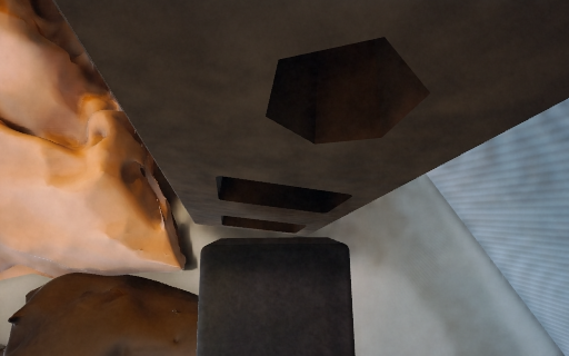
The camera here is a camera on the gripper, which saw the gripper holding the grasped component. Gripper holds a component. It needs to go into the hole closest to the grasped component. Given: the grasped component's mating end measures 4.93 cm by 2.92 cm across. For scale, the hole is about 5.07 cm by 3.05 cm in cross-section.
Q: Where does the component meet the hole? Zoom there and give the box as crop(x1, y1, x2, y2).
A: crop(100, 66, 390, 356)
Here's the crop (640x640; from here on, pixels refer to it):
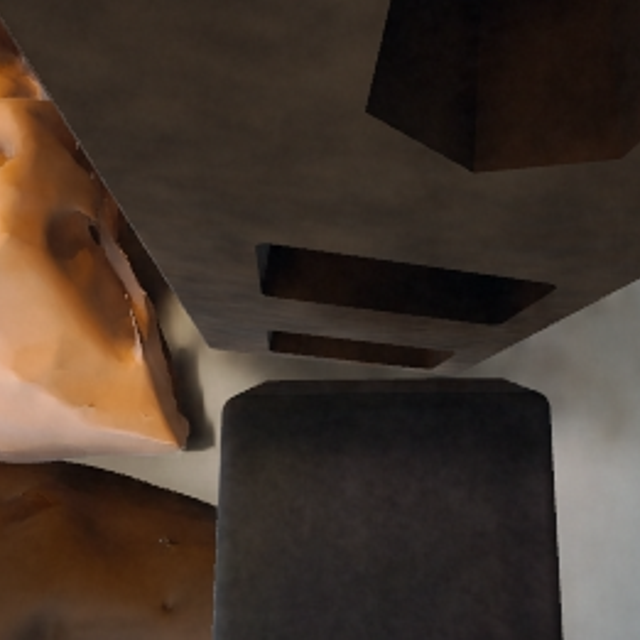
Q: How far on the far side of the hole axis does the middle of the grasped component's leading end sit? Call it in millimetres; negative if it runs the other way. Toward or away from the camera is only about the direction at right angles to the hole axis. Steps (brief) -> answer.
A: Leading end at (387, 384), hole at (397, 291)
Gap along the axis ≈ 17.3 mm
Pushed straight in, it lands at (395, 288)
Its miss has a component of 2.5 px nearer to the camera
Scale that way ≈ 1.65 px/mm
Offset = 2.5 / 1.65 = 1.5 mm
Answer: -1.5
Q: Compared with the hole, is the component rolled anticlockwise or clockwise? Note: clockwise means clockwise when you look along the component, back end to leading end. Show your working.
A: Across its leading end, its midline runs from (243, 386) to (526, 381)
Matched to the hole, that would run from (240, 388) to (520, 380)
So it's rolled about 8° anticlockwise
Answer: anticlockwise
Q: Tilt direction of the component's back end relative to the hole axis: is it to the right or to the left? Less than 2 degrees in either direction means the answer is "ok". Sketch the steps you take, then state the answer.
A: Leading end at (387, 384)
30 mm back along its center line: (388, 572)
If it were straight, that would be at (369, 584)
The difference has a component of 18.0 px to the right
At about 6.34 px/mm, that's 18.0 / 6.34 = 2.8 mm
Its back end leans asin(2.8 / 30) = 5° that way, so its leading end points to the left
Answer: right
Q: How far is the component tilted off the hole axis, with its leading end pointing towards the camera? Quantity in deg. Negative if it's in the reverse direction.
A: +13
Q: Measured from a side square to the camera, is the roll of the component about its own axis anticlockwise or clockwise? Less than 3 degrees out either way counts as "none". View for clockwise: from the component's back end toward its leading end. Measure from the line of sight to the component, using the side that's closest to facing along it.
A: none
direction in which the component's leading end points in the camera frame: [-0.01, -0.99, 0.15]
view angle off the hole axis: 73 degrees
